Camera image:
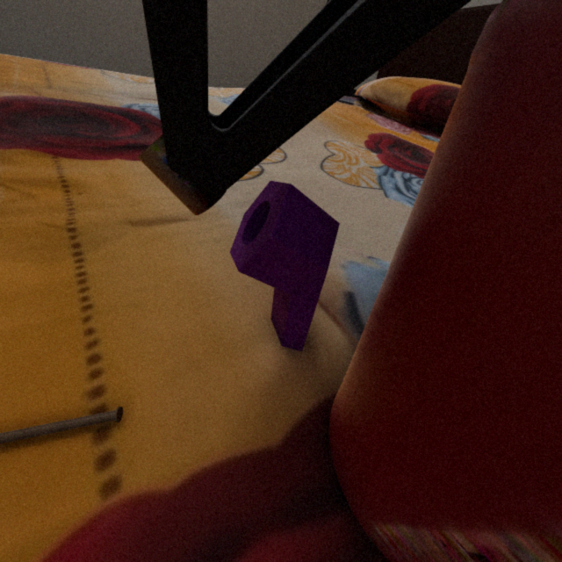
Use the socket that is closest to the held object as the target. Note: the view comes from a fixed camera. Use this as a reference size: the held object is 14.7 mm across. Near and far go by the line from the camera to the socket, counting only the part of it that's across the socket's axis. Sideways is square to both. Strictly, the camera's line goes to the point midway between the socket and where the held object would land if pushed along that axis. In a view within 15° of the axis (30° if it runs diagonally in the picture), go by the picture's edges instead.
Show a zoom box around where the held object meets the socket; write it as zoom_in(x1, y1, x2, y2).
zoom_in(100, 130, 320, 350)
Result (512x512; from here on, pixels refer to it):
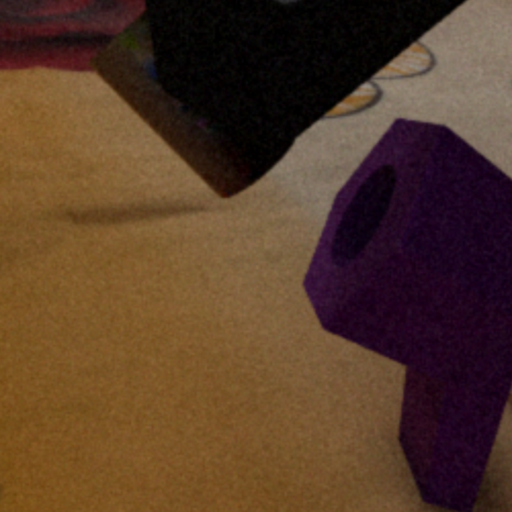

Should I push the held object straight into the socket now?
Not yet. Tilt the held object's rear end 19° toward the bottom of the picture and 7° away from the viewer, pivoting on its leading end. Move the held object 1.1 mm toward the top of the picture and 3.4 mm toward the viewer. Then push it straight in.

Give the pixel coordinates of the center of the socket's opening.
(361, 216)

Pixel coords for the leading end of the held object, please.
(257, 162)

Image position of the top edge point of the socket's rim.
(389, 164)

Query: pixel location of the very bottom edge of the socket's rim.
(333, 265)

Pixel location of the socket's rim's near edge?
(379, 226)

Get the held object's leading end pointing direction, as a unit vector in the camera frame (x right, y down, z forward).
[0.50, 0.57, 0.65]

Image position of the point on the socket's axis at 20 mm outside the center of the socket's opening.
(235, 139)

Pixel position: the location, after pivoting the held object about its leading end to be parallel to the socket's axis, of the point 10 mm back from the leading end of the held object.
(186, 120)

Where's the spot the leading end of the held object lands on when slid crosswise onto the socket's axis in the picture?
(264, 156)

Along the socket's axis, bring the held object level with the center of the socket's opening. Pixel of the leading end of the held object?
(351, 218)
